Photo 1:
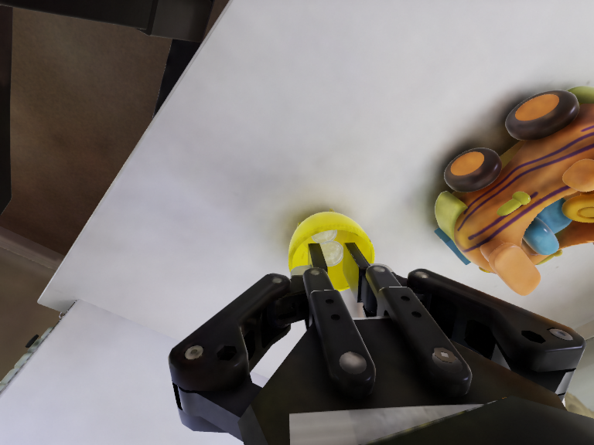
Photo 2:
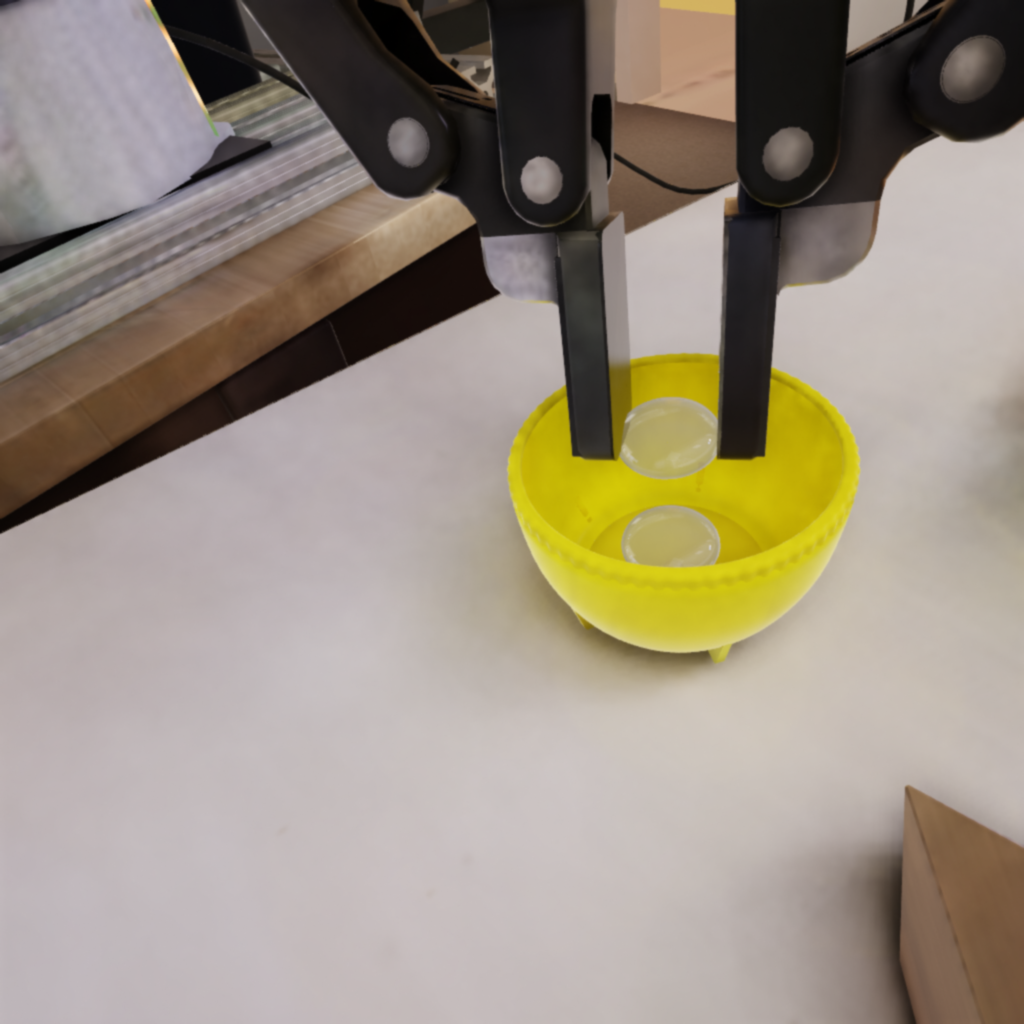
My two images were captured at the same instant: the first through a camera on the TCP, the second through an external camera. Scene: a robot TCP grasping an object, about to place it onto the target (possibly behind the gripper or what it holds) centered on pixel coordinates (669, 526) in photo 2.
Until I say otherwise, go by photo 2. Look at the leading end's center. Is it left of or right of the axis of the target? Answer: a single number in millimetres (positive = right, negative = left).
-0.2

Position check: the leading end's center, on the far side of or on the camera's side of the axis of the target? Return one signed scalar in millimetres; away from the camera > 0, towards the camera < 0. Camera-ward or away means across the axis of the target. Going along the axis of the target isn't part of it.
+1.6

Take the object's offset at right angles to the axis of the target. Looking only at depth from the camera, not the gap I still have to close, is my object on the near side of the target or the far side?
It's on the far side.
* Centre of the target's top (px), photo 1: (324, 236)
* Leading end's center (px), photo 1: (329, 251)
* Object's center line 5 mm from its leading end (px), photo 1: (330, 256)
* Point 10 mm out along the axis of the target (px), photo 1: (327, 244)
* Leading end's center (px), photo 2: (667, 448)
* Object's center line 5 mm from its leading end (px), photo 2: (667, 426)
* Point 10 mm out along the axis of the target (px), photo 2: (669, 491)
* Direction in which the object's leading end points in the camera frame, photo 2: [0.17, 0.71, 0.68]
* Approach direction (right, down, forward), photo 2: [0.17, 0.69, 0.70]
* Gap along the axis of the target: 19.5 mm
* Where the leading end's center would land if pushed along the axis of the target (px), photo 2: (668, 521)
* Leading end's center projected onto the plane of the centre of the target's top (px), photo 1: (324, 234)

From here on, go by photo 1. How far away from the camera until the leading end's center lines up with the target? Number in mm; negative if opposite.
+1.6

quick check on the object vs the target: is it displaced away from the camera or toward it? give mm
toward the camera, 1.6 mm
